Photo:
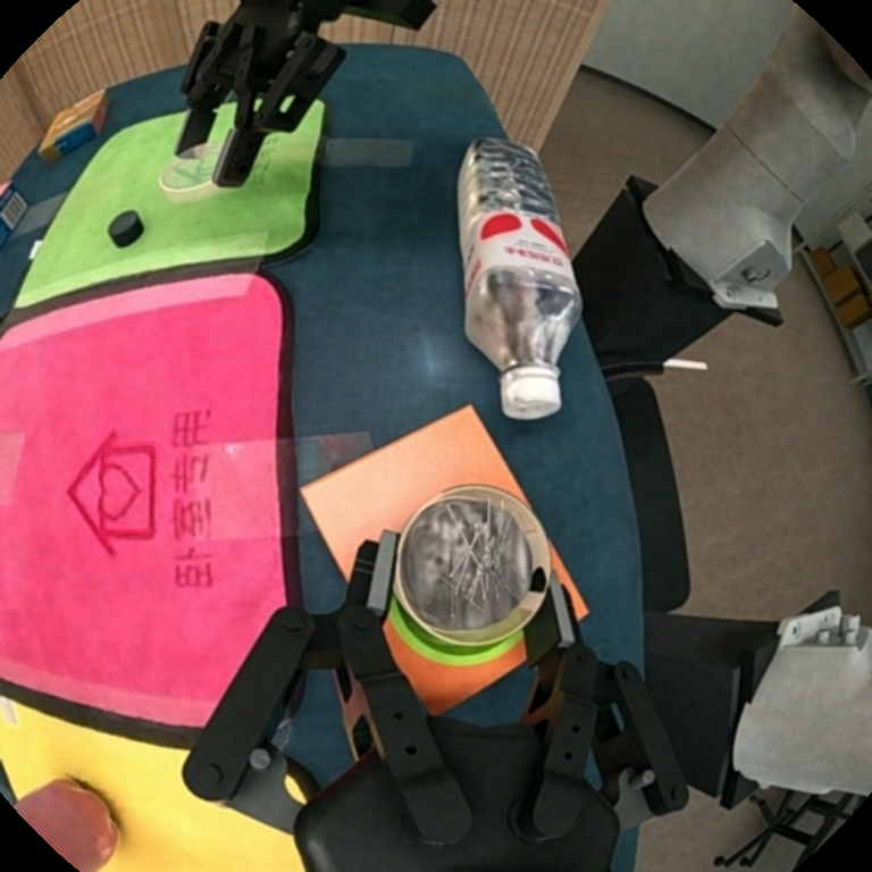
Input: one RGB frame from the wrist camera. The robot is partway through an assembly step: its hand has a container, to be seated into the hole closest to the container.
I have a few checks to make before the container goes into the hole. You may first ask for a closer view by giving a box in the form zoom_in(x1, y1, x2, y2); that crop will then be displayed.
zoom_in(220, 420, 590, 790)
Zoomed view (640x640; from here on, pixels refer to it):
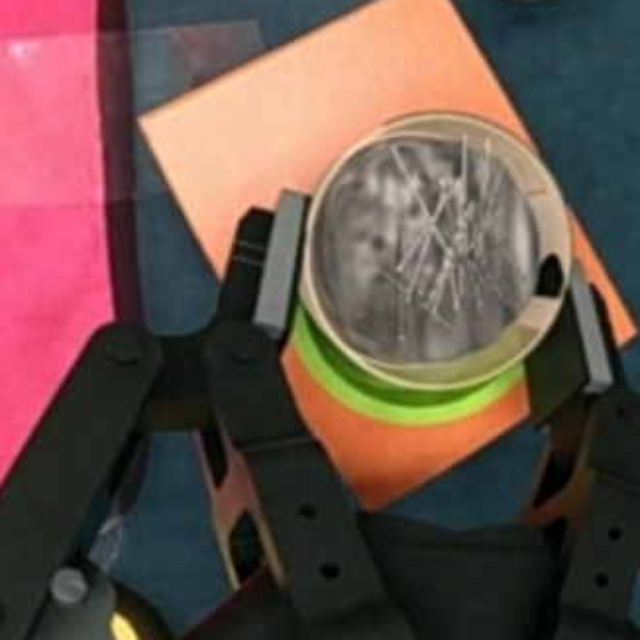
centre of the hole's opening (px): (427, 289)
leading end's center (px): (414, 250)
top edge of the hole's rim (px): (426, 167)
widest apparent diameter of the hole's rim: 243 px
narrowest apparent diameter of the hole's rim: 234 px
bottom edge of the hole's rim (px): (427, 407)
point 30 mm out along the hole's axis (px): (465, 301)
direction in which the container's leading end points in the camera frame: [-0.21, 0.30, 0.93]
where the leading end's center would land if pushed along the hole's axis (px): (409, 250)
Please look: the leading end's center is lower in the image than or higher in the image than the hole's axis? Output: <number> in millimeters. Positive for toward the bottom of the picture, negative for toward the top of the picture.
-10
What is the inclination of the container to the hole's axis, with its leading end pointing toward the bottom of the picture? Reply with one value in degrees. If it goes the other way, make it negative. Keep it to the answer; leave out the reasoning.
1
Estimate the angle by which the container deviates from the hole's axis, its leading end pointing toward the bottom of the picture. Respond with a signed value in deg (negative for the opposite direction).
1
